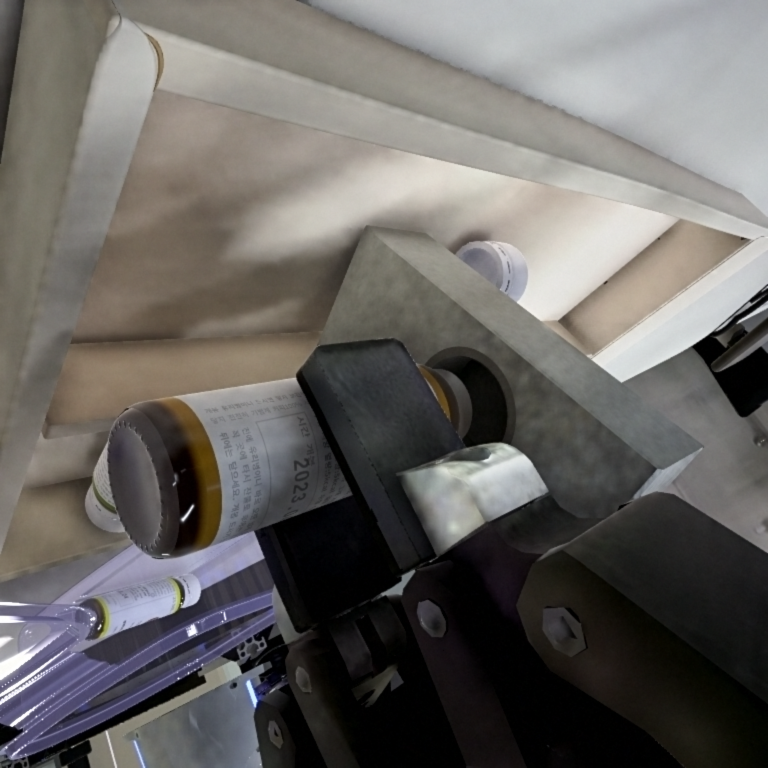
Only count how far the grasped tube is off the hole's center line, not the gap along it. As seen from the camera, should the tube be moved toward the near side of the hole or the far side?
near
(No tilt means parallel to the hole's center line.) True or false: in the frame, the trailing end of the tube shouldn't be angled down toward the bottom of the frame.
True
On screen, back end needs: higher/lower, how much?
Higher, 2°
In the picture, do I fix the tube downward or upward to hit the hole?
Fix it downward in the picture.
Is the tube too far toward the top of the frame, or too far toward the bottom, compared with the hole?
Too far toward the top
